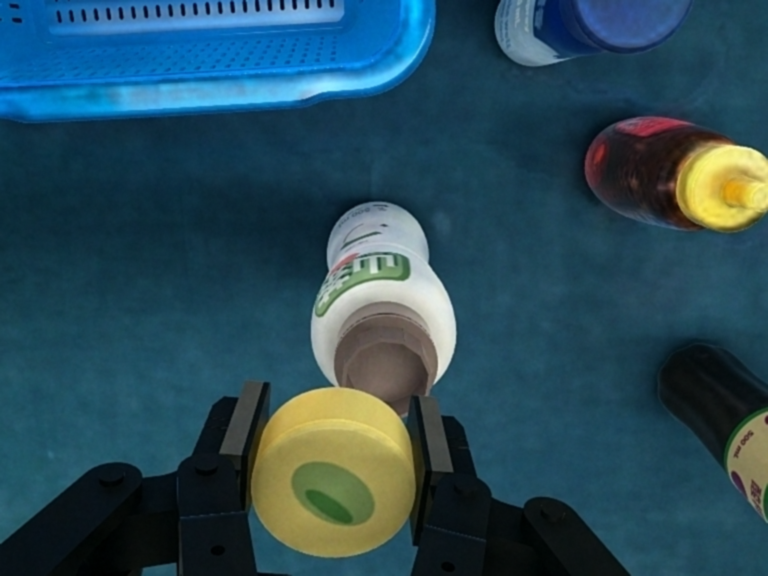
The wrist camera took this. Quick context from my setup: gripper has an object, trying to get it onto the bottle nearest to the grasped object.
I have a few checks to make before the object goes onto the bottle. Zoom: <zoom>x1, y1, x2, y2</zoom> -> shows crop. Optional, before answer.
<zoom>170, 166, 580, 576</zoom>
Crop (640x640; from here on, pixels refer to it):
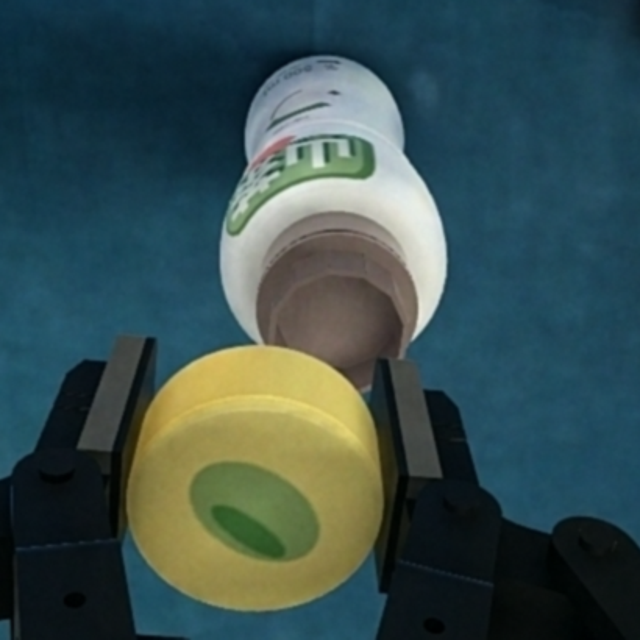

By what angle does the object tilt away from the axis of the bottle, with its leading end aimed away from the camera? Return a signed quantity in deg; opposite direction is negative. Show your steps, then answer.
Leading end at (259, 446)
10 mm back along its center line: (257, 481)
If it were straight, that would be at (256, 477)
The difference has a component of 4.2 px away from the camera
At about 5.46 px/mm, that's 4.2 / 5.46 = 0.8 mm
Its back end leans asin(0.8 / 10) = 5° that way, so its leading end points toward the camera
Answer: -5

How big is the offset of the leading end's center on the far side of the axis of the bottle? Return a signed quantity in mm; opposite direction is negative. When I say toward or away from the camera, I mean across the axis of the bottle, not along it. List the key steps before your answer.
Leading end at (259, 446), bottle at (338, 335)
Gap along the axis ≈ 77.8 mm
Pushed straight on, it lands at (272, 280)
Its miss has a component of 55.4 px toward the camera
Scale that way ≈ 3.85 px/mm
Offset = 55.4 / 3.85 = 14.4 mm
Answer: -14.4

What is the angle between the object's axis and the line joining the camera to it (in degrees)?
34°

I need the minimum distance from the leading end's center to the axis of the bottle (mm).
21.5 mm

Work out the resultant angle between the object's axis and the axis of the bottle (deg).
4°
